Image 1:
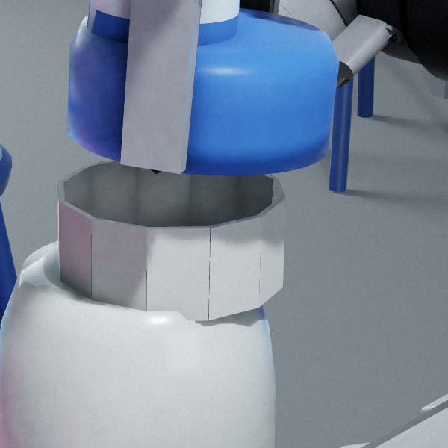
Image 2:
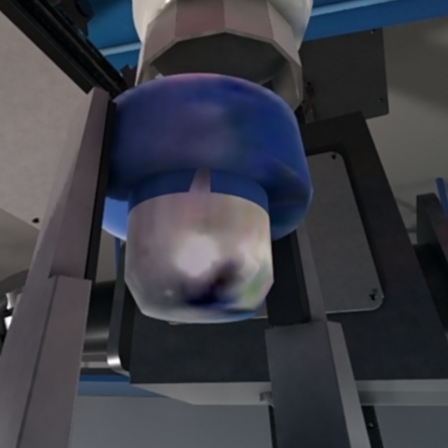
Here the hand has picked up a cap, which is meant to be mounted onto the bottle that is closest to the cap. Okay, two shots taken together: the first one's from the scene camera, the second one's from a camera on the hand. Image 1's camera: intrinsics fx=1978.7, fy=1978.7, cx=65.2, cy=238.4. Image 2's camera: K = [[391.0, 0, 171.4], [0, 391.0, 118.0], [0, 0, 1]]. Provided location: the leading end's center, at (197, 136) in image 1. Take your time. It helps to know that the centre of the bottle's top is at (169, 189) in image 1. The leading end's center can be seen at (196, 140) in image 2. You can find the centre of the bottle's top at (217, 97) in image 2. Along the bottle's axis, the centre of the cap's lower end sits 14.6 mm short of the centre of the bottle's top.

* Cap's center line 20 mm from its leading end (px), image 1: (204, 51)
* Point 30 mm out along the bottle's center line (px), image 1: (170, 66)
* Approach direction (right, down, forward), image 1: [0.01, 0.93, 0.36]
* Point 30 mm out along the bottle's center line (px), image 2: (221, 176)
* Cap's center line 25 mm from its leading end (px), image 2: (197, 218)
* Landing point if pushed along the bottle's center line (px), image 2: (196, 106)
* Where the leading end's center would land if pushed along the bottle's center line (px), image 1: (196, 196)
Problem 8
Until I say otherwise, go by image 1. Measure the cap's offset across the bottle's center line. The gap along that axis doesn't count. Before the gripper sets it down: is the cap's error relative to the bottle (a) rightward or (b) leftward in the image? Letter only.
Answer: a
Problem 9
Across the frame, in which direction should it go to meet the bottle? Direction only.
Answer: left
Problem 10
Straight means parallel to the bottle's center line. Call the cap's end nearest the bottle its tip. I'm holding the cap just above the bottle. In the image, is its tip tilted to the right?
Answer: No
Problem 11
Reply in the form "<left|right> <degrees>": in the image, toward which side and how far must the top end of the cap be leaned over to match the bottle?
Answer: left 4
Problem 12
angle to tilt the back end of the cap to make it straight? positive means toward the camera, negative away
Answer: +2°
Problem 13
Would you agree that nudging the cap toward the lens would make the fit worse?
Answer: Yes
